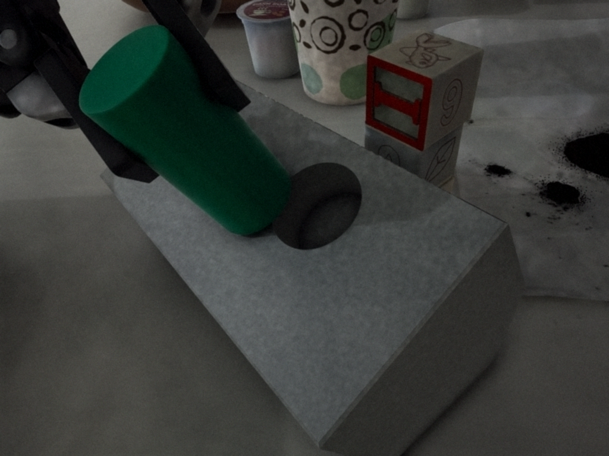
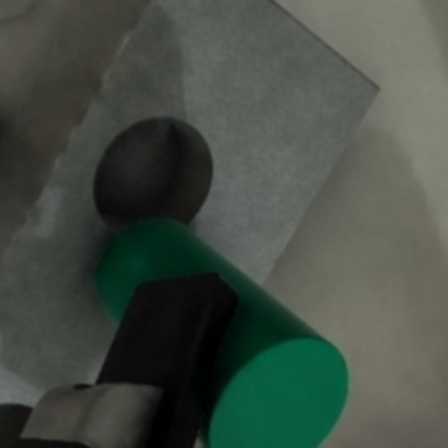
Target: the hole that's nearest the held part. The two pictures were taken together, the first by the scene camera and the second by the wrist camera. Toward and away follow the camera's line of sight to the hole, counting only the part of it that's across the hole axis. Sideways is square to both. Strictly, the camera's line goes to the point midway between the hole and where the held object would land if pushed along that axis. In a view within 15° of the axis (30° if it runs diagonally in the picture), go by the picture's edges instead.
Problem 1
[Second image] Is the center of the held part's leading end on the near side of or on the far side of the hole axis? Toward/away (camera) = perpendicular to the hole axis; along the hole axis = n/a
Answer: far side

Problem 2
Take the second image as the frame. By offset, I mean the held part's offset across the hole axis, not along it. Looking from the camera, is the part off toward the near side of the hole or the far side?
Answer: Far side

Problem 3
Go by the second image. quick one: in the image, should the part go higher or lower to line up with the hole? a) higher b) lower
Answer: a

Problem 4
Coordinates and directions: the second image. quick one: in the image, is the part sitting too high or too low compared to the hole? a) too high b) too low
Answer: b

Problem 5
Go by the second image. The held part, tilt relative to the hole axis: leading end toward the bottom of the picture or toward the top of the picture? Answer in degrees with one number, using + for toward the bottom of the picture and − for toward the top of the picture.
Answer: -1
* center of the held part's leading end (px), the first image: (254, 197)
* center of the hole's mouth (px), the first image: (314, 204)
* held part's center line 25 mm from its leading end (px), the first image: (209, 153)
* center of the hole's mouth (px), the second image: (155, 180)
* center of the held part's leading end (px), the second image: (149, 271)
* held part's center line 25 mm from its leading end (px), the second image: (192, 319)
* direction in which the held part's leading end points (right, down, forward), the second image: [-0.41, -0.34, 0.85]
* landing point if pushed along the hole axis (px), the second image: (146, 268)
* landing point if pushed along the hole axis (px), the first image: (257, 200)

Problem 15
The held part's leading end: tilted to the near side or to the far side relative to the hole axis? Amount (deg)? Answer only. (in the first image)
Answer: 1° to the near side
